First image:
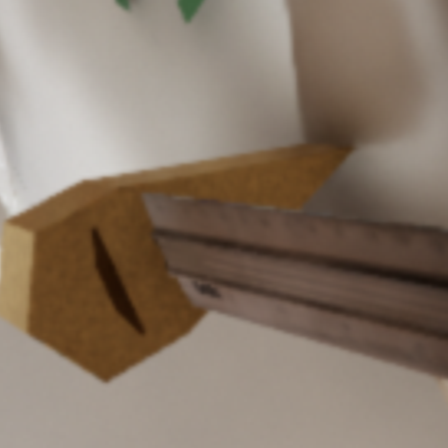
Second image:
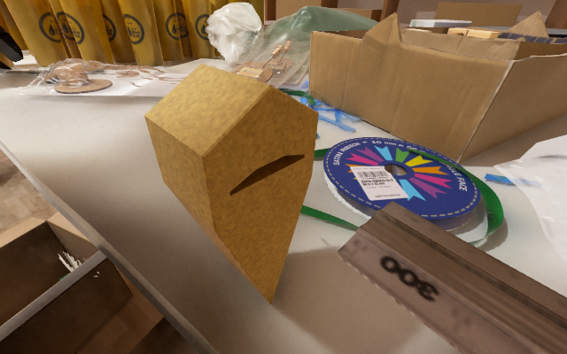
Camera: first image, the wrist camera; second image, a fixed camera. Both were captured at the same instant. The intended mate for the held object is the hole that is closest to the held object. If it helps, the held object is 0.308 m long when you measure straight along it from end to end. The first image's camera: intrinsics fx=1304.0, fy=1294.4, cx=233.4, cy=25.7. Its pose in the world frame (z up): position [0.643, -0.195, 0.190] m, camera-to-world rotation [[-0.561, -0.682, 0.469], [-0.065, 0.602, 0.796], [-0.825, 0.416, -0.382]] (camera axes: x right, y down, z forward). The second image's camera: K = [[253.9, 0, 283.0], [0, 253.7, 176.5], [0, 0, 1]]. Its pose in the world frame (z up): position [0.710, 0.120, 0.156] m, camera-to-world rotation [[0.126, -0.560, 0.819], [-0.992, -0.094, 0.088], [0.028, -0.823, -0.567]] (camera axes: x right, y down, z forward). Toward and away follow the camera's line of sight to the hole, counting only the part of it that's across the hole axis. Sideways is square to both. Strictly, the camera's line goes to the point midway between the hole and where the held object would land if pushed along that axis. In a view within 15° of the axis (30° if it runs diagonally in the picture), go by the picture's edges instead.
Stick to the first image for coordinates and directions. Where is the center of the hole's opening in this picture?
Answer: [113, 284]
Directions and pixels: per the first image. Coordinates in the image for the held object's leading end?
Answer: [164, 251]
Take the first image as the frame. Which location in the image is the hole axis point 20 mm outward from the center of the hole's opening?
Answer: [137, 294]
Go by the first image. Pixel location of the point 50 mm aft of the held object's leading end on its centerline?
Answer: [256, 270]
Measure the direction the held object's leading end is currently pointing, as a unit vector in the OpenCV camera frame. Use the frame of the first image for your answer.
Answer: [-0.44, 0.07, 0.89]
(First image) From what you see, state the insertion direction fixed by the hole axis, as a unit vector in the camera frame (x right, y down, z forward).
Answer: [-0.39, 0.06, 0.92]
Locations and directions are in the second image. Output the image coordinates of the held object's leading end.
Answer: [367, 221]
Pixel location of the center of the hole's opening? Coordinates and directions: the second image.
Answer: [271, 168]
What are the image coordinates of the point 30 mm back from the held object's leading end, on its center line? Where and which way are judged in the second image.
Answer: [480, 294]
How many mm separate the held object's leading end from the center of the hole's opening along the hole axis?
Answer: 32 mm
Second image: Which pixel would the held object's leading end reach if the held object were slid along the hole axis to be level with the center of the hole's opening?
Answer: [290, 177]
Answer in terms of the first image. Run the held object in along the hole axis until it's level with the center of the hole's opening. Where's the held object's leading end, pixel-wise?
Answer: [124, 239]
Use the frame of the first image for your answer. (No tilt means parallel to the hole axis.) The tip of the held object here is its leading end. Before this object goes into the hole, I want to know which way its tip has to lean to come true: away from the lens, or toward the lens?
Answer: Away from the lens
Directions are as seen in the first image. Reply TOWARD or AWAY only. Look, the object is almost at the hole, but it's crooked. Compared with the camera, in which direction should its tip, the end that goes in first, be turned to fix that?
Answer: AWAY
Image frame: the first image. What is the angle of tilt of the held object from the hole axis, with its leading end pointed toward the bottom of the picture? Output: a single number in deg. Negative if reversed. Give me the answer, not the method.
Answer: +2
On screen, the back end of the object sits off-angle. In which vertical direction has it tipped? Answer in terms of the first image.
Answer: Up
